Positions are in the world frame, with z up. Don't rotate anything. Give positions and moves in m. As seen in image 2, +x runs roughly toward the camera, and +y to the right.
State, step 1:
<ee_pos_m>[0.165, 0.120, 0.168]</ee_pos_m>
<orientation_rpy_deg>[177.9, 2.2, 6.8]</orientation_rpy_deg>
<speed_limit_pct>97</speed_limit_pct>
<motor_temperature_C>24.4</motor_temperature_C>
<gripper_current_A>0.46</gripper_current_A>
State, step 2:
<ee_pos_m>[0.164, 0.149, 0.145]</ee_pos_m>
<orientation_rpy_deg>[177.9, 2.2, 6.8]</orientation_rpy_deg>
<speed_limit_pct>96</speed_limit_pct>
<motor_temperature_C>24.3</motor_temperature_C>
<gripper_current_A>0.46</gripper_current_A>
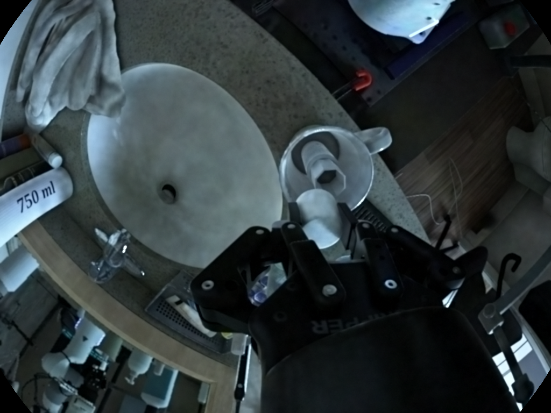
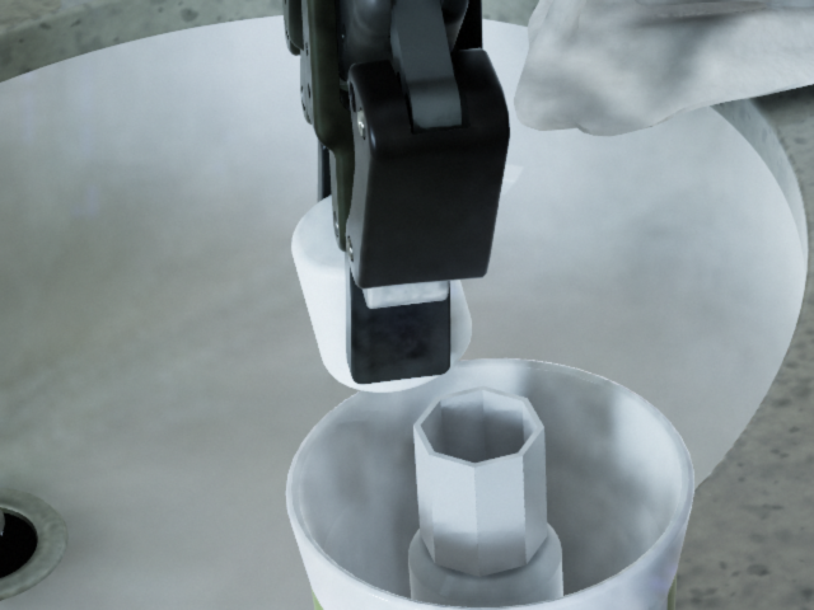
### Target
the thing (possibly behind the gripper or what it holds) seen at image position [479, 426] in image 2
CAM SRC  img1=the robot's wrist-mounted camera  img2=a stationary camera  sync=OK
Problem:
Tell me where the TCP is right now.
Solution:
[0.164, 0.149, 0.145]
